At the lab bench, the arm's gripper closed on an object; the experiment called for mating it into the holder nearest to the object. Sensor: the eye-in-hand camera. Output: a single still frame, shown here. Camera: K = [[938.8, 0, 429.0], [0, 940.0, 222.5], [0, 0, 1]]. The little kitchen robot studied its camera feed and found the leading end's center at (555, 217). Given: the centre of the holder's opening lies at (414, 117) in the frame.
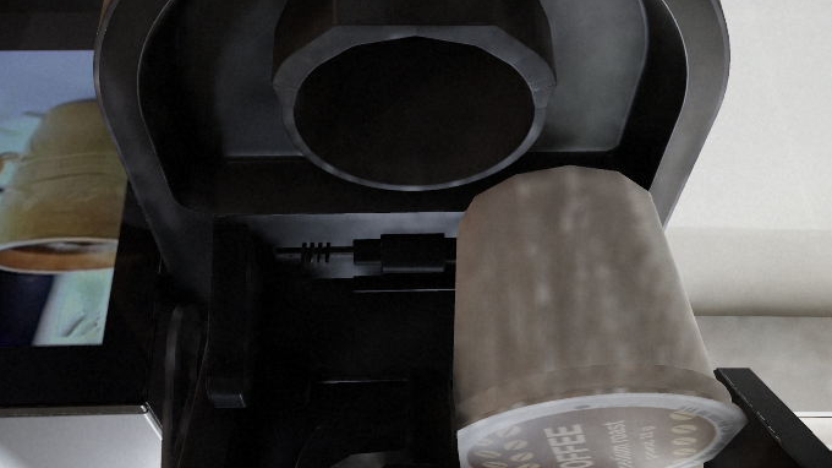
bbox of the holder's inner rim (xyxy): [295, 34, 533, 183]
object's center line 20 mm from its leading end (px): (570, 314)
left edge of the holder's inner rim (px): (297, 128)
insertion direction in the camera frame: [-0.04, -0.85, 0.53]
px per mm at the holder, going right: 5.2
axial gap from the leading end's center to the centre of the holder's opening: 1.97 cm
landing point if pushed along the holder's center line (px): (543, 134)
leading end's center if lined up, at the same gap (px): (417, 202)

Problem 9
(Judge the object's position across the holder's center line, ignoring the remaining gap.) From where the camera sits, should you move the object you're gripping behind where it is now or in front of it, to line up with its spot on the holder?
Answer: In front

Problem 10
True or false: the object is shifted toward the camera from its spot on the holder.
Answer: False

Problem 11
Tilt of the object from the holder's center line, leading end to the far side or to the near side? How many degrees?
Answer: 2° to the near side

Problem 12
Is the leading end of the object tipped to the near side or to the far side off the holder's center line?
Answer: near side

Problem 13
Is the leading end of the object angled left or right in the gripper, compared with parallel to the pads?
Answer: left

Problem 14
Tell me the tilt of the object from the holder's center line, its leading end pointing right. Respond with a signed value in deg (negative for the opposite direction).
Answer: -1
